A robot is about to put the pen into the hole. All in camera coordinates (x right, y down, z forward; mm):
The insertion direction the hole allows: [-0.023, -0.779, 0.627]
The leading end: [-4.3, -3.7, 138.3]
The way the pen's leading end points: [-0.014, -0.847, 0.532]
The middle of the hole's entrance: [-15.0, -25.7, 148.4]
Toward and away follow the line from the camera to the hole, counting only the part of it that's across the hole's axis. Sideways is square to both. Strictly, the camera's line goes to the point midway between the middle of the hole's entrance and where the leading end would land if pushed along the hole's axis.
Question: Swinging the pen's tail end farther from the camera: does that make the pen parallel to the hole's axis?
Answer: No

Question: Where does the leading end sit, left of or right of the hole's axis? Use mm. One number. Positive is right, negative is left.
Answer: 11

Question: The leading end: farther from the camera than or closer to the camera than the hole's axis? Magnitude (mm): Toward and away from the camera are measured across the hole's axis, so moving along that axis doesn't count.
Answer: Farther, 5 mm
